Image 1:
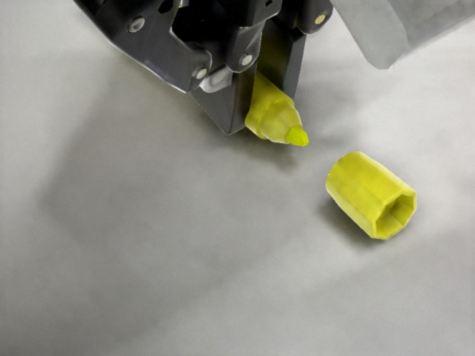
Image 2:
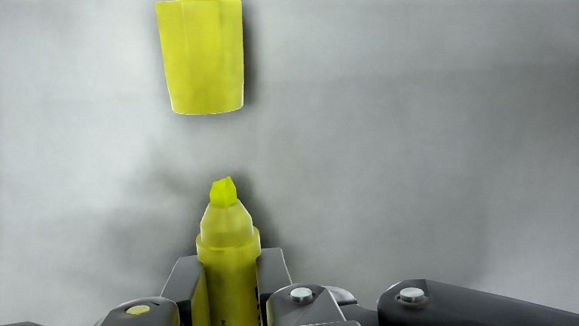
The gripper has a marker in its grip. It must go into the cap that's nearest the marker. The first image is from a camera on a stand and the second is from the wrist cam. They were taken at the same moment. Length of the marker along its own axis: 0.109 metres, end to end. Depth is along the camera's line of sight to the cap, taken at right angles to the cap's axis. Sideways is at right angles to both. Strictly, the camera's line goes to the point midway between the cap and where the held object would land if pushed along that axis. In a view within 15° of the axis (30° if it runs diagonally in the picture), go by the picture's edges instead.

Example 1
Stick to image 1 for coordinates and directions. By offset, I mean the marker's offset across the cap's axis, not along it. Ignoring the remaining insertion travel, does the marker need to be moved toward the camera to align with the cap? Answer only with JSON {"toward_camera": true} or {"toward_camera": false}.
{"toward_camera": false}
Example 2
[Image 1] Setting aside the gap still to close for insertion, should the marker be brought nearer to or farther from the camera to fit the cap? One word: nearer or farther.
farther
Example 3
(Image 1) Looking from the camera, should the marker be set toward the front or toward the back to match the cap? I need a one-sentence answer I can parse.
It should be set toward the back.
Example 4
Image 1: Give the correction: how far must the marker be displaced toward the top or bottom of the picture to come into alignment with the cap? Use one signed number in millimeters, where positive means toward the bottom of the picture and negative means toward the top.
-1.6 mm
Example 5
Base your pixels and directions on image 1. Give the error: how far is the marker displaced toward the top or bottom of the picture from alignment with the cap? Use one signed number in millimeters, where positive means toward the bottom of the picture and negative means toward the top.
+1.6 mm
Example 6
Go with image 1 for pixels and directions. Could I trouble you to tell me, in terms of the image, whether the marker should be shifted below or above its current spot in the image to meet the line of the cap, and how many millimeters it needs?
Above, 1.6 mm
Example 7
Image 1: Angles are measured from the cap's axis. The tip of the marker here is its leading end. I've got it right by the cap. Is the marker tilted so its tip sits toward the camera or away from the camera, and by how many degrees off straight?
Tip away from the camera, 2°
